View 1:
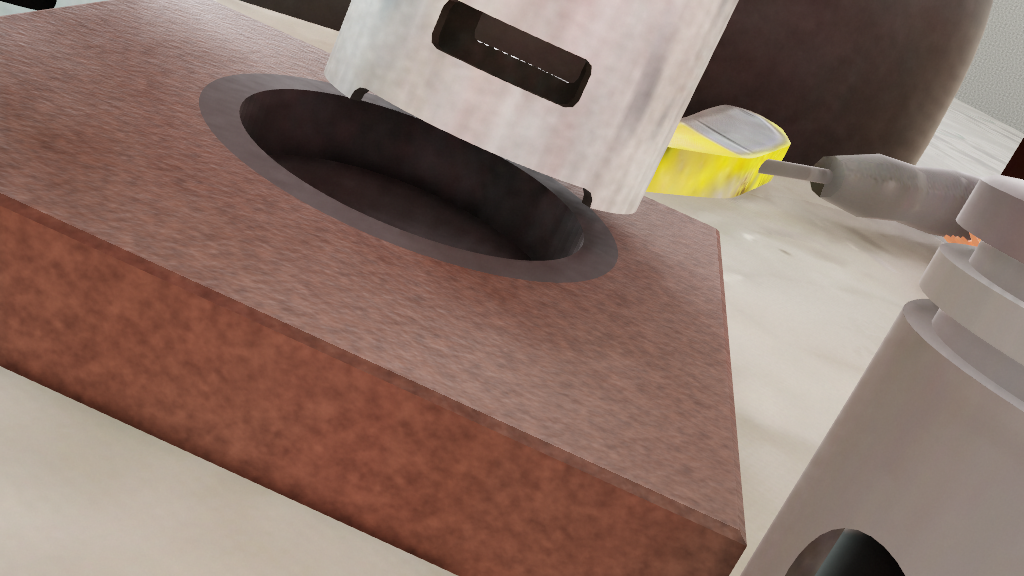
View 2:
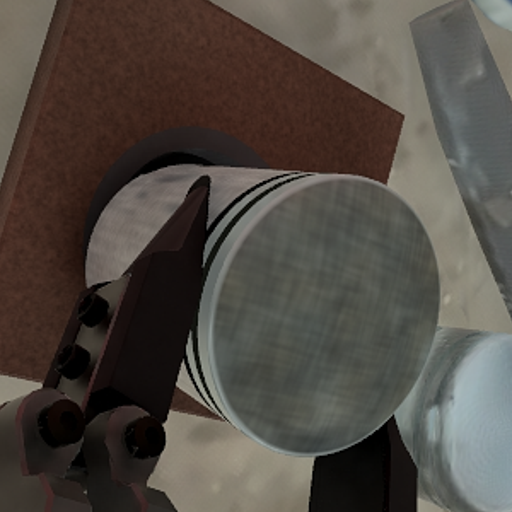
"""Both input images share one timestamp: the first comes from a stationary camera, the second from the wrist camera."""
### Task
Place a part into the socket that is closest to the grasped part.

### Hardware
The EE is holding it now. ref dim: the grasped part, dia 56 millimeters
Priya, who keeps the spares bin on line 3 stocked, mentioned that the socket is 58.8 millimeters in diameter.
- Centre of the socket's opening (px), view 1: [418, 168]
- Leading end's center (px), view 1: [483, 138]
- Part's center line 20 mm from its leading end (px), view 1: [533, 25]
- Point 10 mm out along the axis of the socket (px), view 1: [440, 112]
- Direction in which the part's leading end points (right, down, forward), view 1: [-0.41, 0.88, 0.25]
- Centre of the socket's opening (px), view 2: [198, 249]
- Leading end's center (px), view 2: [183, 266]
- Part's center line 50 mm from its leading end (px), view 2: [282, 301]
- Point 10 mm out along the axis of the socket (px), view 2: [216, 251]
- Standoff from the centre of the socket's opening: 7.3 mm
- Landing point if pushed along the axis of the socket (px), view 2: [171, 264]
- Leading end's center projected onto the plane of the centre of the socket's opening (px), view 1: [467, 177]
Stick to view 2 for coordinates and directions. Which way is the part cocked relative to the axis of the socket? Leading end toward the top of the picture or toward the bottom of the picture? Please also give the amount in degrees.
Up, 6°
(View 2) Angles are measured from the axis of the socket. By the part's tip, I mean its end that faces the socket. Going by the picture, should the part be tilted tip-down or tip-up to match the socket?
tip-down
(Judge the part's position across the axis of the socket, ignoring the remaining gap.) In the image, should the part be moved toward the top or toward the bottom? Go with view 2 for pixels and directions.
Top
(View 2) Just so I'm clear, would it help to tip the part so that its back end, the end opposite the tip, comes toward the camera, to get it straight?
No
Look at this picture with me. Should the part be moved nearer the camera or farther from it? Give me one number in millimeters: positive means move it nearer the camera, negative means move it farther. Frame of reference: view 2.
-8.6 mm
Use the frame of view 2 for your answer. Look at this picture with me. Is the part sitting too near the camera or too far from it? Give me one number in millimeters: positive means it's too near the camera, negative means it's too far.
+8.6 mm
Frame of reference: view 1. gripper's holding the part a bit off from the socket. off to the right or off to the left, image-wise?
to the right
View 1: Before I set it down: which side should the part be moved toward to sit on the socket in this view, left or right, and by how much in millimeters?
Left, 8.1 millimeters
